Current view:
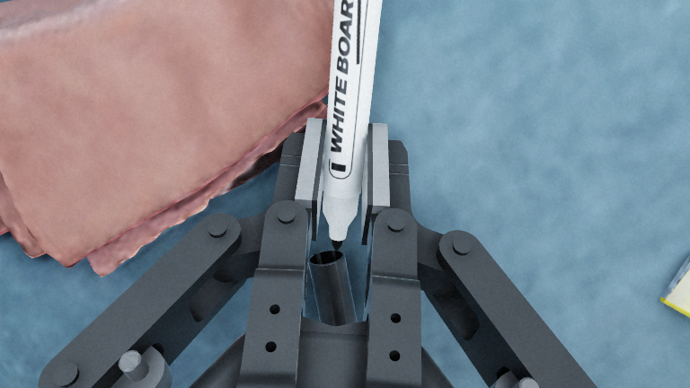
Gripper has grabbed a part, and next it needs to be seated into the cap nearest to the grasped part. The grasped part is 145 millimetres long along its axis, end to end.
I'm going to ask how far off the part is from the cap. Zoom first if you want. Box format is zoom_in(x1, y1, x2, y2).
zoom_in(290, 160, 410, 280)
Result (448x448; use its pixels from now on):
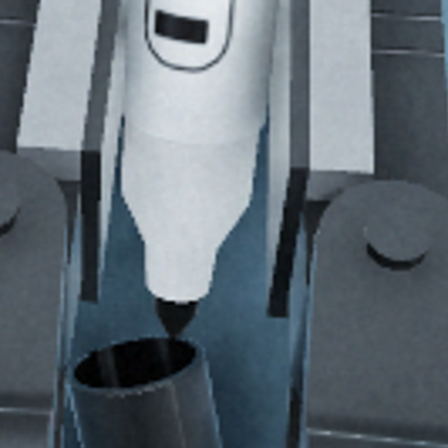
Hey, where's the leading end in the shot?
[173, 332]
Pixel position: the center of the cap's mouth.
[134, 362]
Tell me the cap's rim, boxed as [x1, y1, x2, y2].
[73, 338, 196, 388]
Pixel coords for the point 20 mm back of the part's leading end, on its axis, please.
[188, 165]
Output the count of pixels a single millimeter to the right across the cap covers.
9.5
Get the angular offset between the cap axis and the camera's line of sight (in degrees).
68 deg
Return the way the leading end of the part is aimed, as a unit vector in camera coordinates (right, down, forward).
[-0.08, 0.88, 0.47]
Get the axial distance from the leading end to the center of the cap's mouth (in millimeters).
4 mm
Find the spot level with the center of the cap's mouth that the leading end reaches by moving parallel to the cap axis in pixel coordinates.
[179, 364]
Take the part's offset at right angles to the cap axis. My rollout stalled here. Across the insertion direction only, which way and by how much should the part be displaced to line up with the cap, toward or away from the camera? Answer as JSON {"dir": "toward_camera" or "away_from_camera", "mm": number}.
{"dir": "away_from_camera", "mm": 3}
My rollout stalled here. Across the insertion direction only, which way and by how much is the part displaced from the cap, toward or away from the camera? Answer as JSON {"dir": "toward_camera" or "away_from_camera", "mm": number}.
{"dir": "toward_camera", "mm": 3}
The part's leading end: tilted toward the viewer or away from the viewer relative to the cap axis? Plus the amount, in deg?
Away, 15 deg
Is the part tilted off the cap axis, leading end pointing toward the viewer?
No
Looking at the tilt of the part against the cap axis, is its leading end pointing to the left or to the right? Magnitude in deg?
Left, 13 deg
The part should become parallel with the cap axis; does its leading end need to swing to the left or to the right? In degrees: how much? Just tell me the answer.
Right, 13 deg
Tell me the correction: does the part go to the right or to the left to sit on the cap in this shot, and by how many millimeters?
To the left, 5 millimeters
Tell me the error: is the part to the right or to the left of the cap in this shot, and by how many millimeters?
To the right, 5 millimeters
